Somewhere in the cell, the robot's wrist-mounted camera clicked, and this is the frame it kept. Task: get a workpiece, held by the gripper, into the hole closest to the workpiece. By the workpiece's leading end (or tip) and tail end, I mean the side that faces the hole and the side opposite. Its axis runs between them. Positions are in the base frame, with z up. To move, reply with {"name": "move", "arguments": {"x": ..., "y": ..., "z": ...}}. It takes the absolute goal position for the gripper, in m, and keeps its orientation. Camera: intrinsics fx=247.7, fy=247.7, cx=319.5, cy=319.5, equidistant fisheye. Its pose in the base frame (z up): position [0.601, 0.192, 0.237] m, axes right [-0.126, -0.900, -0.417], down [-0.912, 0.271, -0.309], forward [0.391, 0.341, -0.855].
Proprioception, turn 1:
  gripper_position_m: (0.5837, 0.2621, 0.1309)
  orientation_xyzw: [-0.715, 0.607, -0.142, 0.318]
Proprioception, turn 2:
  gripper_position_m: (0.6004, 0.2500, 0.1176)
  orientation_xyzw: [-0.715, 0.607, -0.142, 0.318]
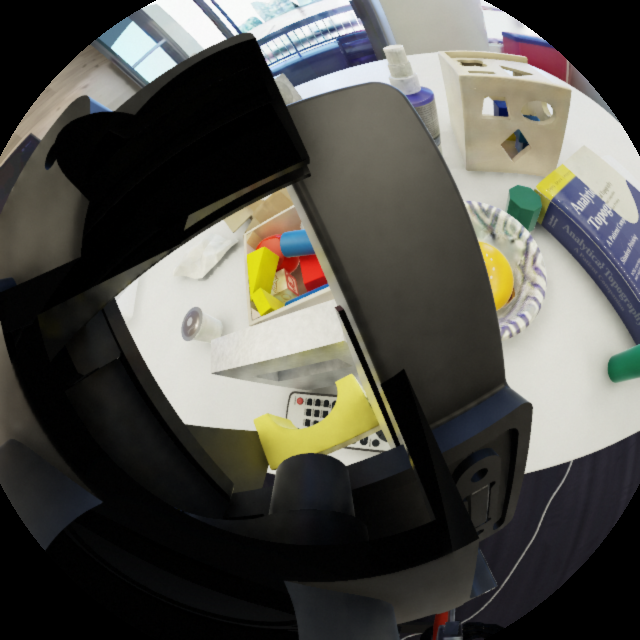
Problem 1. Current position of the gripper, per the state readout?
(0.6004, 0.2500, 0.1176)
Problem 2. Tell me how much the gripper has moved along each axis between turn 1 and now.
(0.0167, -0.0121, -0.0133)
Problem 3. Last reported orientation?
[-0.715, 0.607, -0.142, 0.318]
